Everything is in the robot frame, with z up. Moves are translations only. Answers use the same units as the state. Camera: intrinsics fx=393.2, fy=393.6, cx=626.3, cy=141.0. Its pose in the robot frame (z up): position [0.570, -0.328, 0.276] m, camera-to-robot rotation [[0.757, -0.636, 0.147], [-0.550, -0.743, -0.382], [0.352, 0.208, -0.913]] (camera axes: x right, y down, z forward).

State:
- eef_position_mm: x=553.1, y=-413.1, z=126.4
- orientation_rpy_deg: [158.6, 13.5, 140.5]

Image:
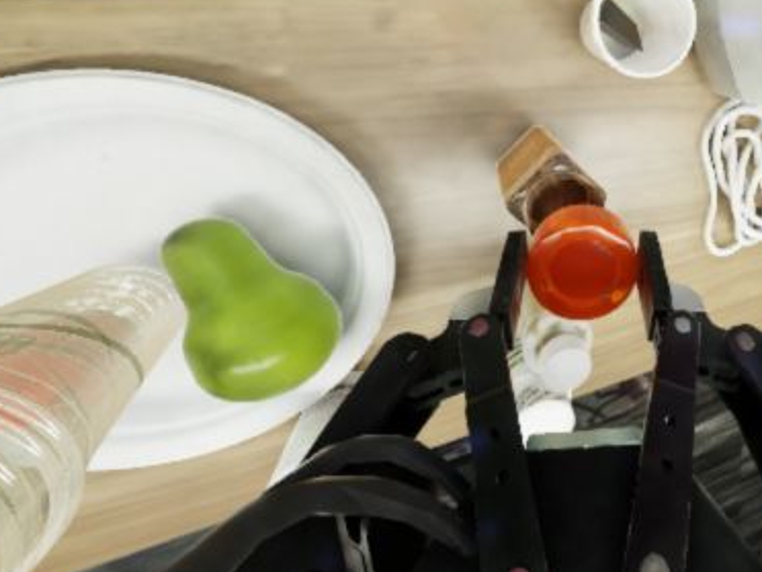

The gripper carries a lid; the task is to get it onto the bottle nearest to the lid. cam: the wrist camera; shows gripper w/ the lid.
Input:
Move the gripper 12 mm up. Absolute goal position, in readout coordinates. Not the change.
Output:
x=553.1, y=-413.1, z=138.4
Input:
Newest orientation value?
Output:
[158.6, 13.5, 140.5]
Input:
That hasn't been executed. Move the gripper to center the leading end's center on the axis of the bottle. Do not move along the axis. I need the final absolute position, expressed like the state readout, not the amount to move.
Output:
x=556.3, y=-406.8, z=126.4
